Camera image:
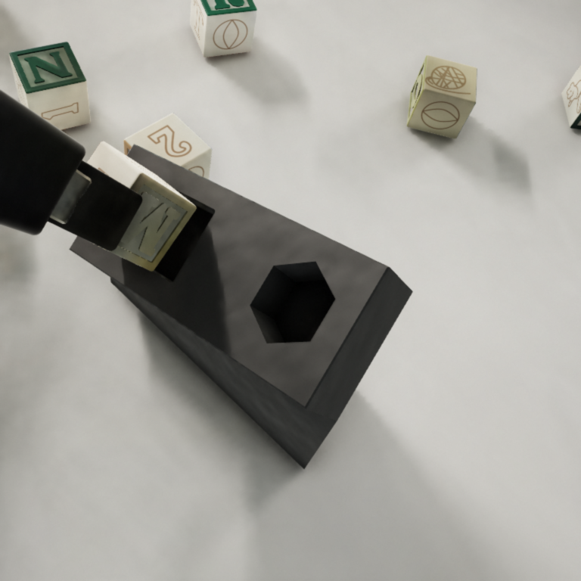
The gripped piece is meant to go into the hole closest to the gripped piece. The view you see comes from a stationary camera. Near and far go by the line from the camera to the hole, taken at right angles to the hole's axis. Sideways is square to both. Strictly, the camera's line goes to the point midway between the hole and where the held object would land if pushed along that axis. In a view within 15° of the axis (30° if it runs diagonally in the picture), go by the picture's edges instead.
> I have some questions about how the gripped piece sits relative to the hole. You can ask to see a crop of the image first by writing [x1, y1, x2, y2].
[70, 140, 270, 340]
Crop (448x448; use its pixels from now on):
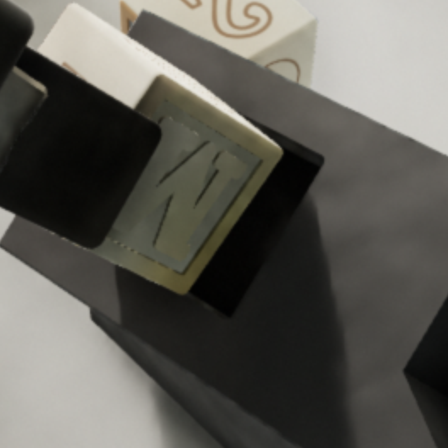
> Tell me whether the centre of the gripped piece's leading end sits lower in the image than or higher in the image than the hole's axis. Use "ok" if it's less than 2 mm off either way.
ok
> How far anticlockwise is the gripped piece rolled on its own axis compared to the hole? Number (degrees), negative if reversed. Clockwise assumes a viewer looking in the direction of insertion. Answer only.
-7.7
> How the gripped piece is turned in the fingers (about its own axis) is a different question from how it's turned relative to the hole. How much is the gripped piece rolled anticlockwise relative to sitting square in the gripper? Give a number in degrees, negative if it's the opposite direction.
-7.1
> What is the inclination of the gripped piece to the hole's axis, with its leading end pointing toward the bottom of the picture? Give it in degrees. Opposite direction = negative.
-2.5
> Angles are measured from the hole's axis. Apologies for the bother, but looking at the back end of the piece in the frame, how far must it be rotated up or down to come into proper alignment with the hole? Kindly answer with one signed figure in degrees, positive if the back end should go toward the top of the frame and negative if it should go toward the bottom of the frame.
+2.5°
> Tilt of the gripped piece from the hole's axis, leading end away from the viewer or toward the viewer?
Toward
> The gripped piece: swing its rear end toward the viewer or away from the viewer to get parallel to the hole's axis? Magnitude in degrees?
5.2 deg toward
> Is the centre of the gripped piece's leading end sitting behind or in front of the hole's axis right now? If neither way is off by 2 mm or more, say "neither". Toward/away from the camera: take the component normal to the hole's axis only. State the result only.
Behind
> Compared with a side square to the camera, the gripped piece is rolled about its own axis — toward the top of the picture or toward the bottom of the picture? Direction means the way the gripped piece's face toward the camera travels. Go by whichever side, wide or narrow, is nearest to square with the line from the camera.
Down
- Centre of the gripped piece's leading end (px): (190, 185)
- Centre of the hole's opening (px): (214, 203)
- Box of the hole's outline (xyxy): [108, 93, 327, 322]
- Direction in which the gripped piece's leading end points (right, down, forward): [0.53, 0.31, 0.79]
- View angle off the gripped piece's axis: 50.2 deg
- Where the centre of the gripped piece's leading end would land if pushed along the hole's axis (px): (201, 192)
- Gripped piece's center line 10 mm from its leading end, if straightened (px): (154, 162)
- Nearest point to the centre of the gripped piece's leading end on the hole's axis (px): (204, 196)
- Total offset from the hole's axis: 4.1 mm
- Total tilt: 5.7 deg
